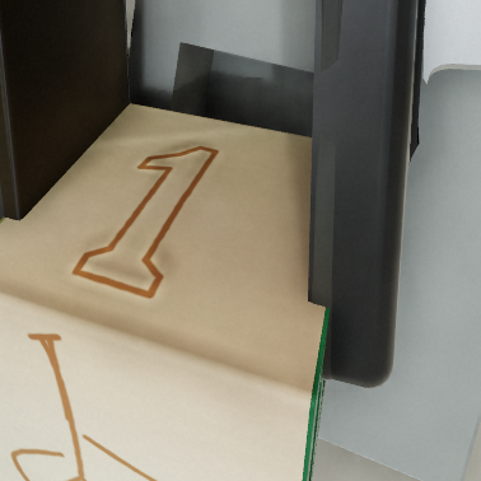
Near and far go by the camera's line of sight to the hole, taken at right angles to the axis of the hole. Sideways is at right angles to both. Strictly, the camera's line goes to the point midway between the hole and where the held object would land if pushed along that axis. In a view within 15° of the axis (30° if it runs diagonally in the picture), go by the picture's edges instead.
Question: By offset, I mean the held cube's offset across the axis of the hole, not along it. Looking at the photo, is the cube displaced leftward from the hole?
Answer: Yes
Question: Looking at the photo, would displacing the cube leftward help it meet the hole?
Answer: No
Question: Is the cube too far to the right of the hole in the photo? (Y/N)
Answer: N
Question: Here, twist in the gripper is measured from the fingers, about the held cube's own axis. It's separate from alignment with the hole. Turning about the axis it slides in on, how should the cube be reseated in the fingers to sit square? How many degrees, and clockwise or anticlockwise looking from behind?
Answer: 3 degrees anticlockwise
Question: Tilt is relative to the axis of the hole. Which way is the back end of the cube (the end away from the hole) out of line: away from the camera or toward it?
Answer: Away from the camera
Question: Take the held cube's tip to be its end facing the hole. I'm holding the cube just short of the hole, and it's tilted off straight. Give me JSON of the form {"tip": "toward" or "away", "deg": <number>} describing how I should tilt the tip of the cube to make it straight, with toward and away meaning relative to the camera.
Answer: {"tip": "away", "deg": 12}
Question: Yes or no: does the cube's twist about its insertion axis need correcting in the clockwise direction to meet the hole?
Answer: Yes
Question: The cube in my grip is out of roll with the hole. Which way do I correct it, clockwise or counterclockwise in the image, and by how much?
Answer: Clockwise, by 4°.
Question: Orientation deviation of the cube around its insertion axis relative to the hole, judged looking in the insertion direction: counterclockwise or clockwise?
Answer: counterclockwise
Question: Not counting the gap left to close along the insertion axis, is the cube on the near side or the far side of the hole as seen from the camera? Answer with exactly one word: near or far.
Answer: far
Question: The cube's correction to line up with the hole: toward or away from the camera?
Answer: Toward
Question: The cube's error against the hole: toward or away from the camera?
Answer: Away
